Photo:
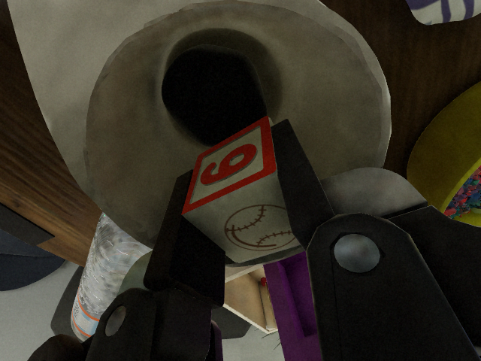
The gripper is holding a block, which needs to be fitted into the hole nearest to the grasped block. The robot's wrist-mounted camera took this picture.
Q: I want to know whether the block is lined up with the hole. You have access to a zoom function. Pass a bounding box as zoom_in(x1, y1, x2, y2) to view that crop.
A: zoom_in(160, 81, 440, 361)
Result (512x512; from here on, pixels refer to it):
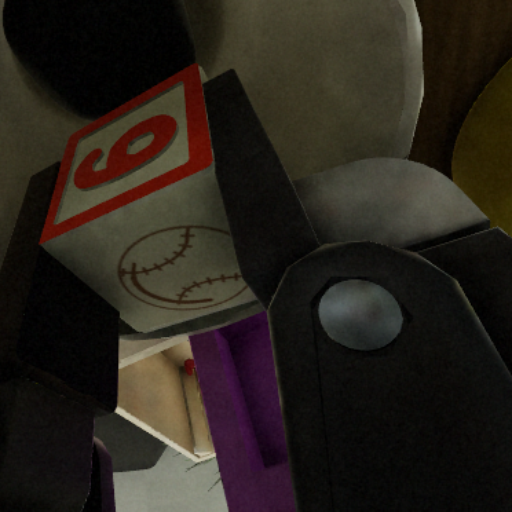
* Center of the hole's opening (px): [294, 361]
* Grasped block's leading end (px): [204, 248]
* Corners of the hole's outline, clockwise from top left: [210, 327], [327, 273], [420, 414], [252, 472]
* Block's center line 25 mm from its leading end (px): [136, 166]
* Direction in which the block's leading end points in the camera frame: [0.54, 0.64, 0.54]
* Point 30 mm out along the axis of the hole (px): [246, 302]
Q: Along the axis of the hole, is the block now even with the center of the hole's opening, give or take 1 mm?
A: No
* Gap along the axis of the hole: 39.9 mm
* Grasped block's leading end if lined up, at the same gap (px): [226, 276]
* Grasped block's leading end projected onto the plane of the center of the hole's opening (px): [271, 333]
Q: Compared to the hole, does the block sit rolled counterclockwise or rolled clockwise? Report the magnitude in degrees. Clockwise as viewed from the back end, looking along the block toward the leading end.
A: Clockwise, 10°
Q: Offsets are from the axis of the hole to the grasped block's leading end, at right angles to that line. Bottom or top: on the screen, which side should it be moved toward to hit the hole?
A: bottom
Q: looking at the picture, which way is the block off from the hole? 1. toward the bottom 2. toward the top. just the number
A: 2
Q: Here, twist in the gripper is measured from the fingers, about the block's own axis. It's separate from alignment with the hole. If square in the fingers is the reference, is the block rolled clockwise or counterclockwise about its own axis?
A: Clockwise
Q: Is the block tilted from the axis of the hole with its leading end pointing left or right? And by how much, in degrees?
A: Right, 1°
